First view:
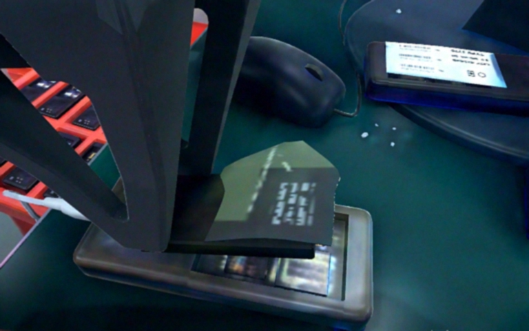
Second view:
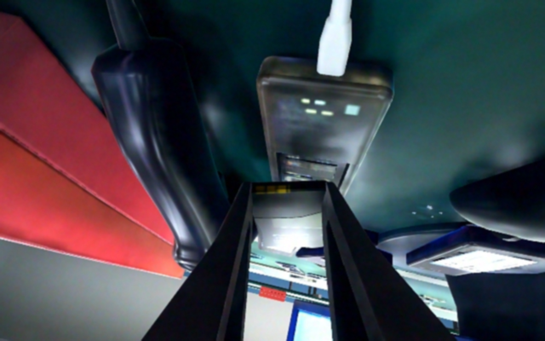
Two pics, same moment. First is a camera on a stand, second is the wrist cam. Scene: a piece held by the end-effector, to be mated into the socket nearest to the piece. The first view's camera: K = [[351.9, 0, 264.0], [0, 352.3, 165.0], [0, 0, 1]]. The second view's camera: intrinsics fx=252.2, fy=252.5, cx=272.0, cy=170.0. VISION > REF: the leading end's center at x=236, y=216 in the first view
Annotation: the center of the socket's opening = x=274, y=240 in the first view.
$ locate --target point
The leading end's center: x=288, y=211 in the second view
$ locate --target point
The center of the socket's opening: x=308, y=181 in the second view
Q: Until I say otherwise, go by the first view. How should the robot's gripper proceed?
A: Tilt the piece's tail end 8.6° right and 14.3° towards the camera, pivoting on its leading end. Move the piece 14 mm right and 5 mm away from the camera. Then slide it straight in.
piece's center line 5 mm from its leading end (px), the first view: x=233, y=204
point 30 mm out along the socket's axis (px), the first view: x=277, y=193
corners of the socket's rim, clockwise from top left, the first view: x=218, y=192, x=349, y=214, x=345, y=302, x=189, y=271
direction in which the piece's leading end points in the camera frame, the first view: [0.14, 0.82, 0.56]
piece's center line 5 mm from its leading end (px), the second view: x=288, y=220
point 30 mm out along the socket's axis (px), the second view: x=300, y=231
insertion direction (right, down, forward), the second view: [0.22, -0.87, 0.43]
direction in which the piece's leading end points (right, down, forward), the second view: [0.02, -0.78, 0.63]
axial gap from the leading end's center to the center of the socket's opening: 24 mm
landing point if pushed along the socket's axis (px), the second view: x=296, y=169
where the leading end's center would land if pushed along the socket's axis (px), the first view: x=239, y=251
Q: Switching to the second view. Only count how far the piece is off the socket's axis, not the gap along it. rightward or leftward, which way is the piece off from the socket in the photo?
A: leftward
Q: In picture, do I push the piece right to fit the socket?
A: Yes
